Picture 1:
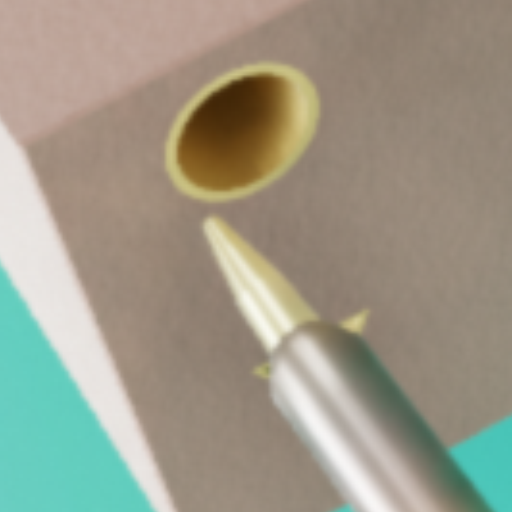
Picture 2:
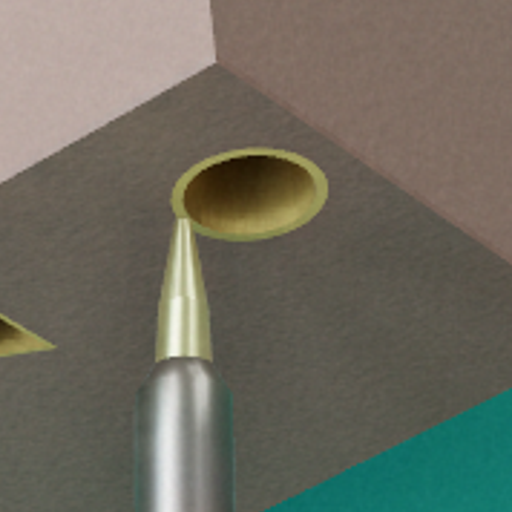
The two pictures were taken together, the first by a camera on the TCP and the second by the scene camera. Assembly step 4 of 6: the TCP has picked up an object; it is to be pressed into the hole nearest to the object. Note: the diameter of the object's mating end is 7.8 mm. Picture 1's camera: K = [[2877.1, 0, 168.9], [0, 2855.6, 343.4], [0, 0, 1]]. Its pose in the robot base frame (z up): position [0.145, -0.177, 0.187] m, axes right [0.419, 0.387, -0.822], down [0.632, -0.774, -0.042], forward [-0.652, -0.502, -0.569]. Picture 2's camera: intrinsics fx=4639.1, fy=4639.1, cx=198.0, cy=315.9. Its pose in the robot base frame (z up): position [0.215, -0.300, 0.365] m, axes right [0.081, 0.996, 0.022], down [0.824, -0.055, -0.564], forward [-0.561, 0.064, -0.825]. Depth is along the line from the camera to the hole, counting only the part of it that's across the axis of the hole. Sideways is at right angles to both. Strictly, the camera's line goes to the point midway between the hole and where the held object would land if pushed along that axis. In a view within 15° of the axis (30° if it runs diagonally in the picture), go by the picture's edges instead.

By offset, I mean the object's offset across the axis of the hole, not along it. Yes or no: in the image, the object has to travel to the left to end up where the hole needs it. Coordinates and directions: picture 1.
No
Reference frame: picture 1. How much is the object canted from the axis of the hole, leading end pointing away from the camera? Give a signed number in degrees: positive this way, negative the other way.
-8
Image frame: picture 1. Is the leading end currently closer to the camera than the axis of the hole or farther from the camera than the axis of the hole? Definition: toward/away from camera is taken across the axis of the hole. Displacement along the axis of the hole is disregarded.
farther
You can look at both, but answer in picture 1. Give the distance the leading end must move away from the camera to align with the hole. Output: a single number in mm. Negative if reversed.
-2
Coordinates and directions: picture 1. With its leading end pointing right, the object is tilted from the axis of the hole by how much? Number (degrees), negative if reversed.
-1
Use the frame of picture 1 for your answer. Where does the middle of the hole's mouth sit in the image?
(242,133)
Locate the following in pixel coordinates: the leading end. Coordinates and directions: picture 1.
(207,219)
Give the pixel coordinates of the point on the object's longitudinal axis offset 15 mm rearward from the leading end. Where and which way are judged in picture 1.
(309,357)
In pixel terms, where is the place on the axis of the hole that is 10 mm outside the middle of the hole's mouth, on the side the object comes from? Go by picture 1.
(302,213)
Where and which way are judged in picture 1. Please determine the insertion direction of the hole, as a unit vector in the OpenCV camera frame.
[-0.42, -0.63, 0.65]
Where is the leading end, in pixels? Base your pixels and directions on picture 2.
(183,217)
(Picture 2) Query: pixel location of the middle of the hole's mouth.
(249,195)
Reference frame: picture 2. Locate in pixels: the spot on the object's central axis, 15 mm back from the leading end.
(183,384)
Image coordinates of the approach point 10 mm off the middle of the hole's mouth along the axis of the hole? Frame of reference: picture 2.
(260,296)
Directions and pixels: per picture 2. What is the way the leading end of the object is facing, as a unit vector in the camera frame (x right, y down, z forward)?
[-0.01, -0.88, 0.47]
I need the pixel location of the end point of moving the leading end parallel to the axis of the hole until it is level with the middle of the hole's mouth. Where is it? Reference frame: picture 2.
(179,182)
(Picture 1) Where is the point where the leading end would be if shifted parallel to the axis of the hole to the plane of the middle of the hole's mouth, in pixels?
(188,192)
